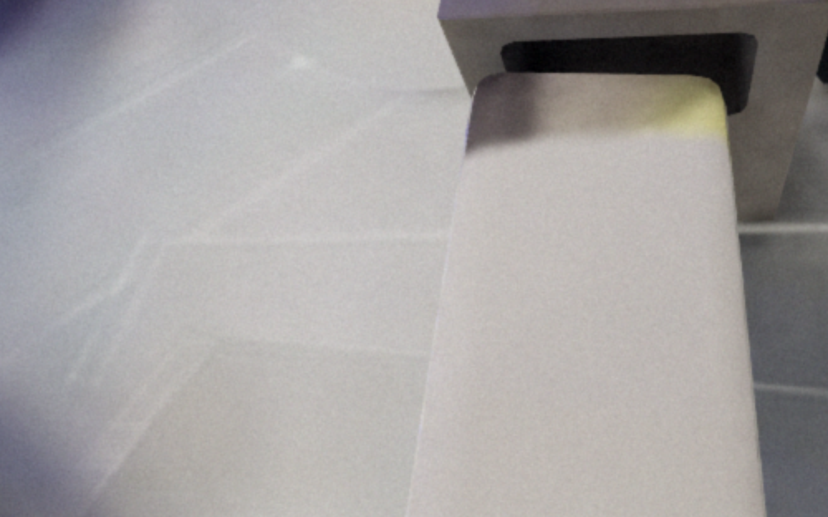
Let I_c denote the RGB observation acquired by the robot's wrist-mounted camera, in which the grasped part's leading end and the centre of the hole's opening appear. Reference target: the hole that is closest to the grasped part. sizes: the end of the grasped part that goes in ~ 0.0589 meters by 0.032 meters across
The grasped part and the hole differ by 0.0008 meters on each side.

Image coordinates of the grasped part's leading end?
(597, 105)
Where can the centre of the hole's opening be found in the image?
(628, 80)
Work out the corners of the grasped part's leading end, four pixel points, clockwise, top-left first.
(485, 66), (713, 71), (695, 139), (498, 134)
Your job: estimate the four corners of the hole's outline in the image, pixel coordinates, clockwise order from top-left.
(496, 42), (760, 31), (746, 114), (521, 120)
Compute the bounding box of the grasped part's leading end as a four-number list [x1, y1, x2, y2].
[485, 66, 713, 139]
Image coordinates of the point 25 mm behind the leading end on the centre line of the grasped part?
(595, 194)
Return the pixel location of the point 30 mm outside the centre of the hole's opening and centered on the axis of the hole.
(628, 187)
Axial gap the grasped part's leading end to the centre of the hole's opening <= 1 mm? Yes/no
No
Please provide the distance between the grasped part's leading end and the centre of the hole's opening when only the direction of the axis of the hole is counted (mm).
5.5
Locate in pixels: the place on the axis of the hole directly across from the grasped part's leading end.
(628, 98)
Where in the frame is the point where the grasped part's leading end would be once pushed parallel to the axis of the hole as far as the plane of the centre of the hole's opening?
(598, 87)
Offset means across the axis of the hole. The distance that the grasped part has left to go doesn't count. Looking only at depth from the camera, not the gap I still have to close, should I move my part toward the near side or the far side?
Toward the near side.
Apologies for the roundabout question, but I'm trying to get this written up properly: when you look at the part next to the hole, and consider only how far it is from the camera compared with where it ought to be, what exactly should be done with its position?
Move it closer to the camera
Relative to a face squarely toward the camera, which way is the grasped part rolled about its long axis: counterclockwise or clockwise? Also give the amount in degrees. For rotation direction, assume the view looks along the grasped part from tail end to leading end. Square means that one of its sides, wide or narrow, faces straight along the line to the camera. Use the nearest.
0 degrees
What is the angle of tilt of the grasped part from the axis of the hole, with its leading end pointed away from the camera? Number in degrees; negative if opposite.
1
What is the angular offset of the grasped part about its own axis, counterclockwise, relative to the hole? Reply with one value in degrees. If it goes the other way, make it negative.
-6
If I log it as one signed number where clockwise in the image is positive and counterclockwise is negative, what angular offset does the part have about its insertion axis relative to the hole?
6°
